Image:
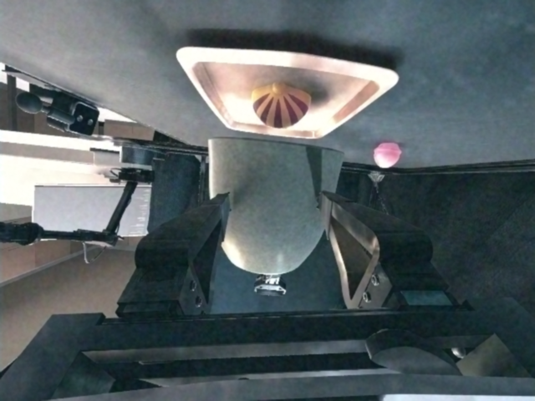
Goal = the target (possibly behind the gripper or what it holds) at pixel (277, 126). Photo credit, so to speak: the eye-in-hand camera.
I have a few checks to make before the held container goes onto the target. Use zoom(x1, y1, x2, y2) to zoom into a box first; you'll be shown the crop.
zoom(140, 20, 380, 260)
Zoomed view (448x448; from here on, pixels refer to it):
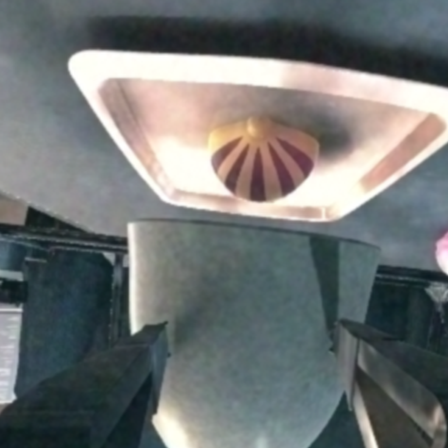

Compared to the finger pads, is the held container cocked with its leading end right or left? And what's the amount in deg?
right, 6°

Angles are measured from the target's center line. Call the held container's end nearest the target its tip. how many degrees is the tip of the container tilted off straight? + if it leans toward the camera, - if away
+4°

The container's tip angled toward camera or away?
toward

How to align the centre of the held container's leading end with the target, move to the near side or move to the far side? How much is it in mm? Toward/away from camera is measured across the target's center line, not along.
Hard to tell from this view: somewhere between 3 mm to the far side and 17 mm to the far side. I'd look again from closer, or from another side.

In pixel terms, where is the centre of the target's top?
(256, 199)

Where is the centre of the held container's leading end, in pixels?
(253, 236)

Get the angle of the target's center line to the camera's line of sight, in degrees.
76°

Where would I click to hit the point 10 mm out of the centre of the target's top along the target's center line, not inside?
(254, 218)

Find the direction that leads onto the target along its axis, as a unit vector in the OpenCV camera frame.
[0.11, -0.99, -0.11]

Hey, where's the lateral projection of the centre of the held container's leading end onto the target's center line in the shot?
(252, 239)

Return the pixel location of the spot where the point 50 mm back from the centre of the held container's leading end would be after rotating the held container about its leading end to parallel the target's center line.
(243, 334)

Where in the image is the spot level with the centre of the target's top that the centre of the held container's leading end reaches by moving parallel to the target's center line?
(258, 195)
